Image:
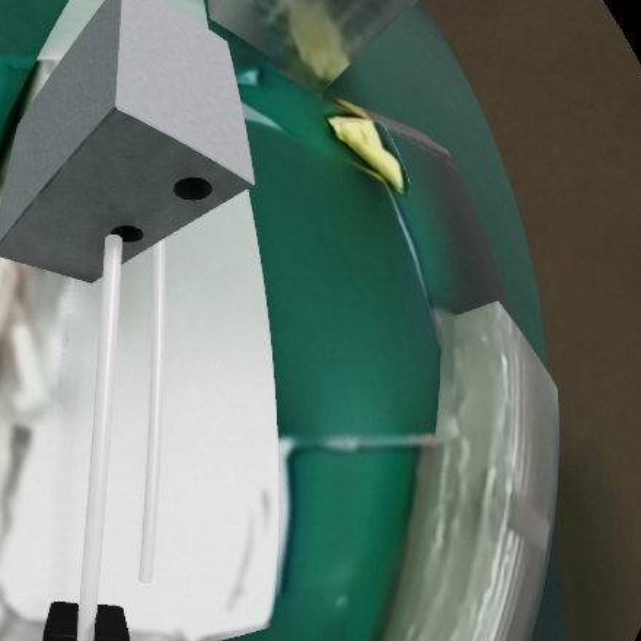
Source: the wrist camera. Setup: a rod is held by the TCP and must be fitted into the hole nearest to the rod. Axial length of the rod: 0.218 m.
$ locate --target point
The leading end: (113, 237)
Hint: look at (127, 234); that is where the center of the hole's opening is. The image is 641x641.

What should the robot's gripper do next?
Tilt the rod's tail end 3° toward the viewer, pivoting on its leading end. Shift the rod 3.7 mm to the right and 2.9 mm away from the viewer. Then push it straight in.
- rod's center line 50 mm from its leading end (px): (102, 425)
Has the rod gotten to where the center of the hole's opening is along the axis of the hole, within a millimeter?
no
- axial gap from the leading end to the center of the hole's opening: 2.9 mm
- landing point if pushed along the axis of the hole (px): (114, 228)
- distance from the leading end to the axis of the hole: 4.7 mm
